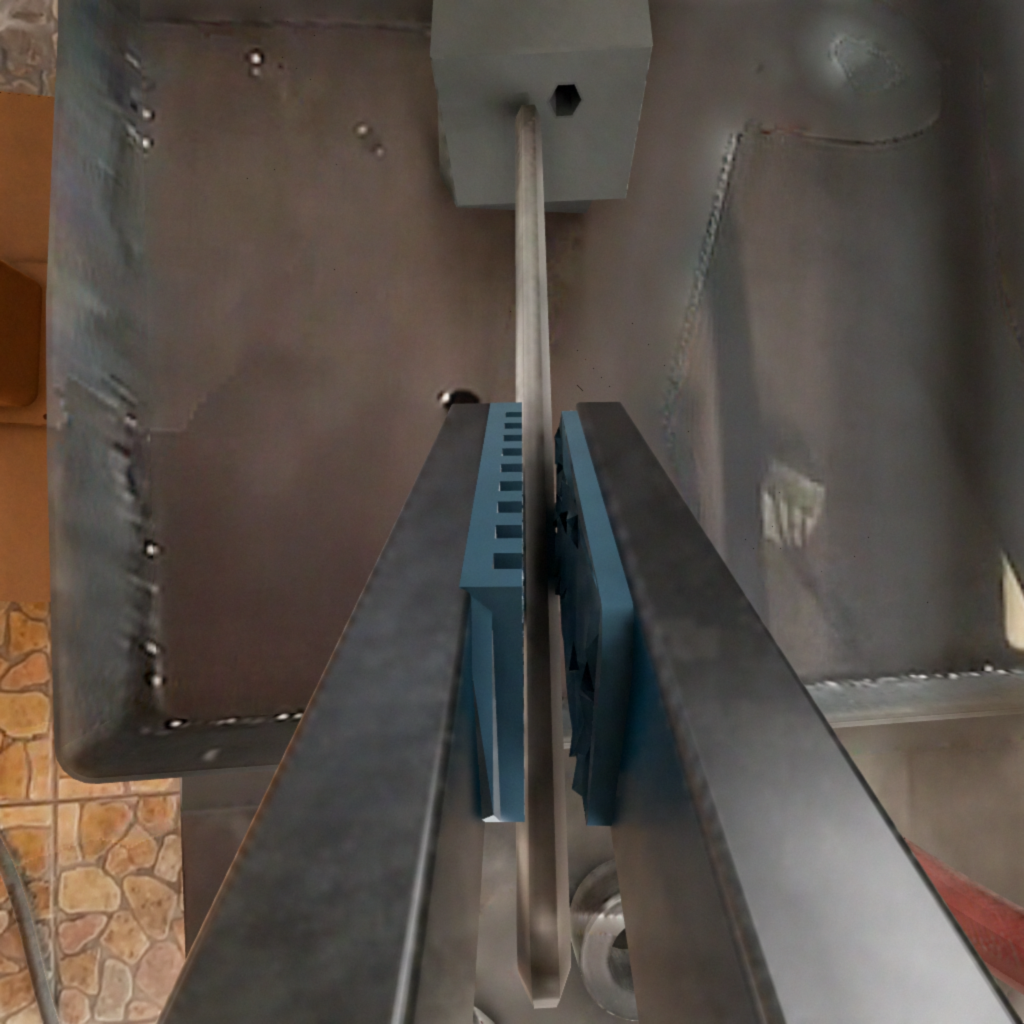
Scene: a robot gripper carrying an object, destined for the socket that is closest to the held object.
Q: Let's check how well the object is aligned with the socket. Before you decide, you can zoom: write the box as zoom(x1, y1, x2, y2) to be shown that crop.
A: zoom(430, 30, 630, 230)
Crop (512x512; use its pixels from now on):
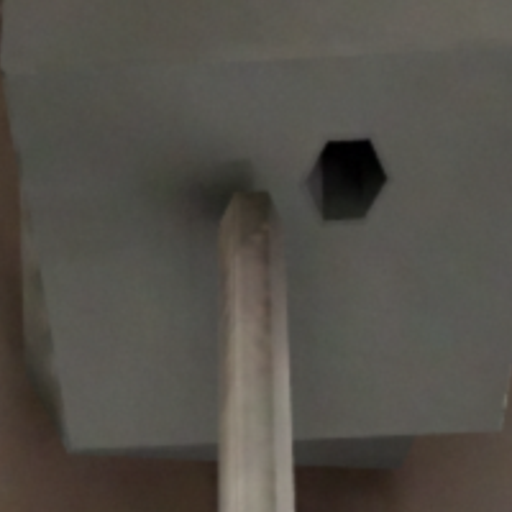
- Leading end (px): (251, 224)
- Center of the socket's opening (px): (346, 180)
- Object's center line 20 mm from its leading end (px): (253, 369)
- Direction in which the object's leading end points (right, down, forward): [0.00, -0.90, 0.45]
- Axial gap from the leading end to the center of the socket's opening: 4.1 mm
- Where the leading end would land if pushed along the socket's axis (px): (250, 189)
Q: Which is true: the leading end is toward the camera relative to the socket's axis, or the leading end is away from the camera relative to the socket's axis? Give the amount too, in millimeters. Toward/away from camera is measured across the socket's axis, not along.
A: 0.0 mm
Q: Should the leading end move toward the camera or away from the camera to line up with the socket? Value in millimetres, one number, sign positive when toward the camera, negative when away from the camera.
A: 0.0
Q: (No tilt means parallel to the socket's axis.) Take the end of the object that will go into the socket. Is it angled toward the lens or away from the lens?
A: Away from the lens
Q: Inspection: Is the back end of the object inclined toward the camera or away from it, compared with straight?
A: The back end is inclined 9.0° toward the camera.
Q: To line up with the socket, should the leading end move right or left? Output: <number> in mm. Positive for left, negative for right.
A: -8.2
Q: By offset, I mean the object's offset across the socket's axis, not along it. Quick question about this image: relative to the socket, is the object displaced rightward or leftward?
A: It's displaced leftward.
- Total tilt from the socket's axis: 9.0 degrees
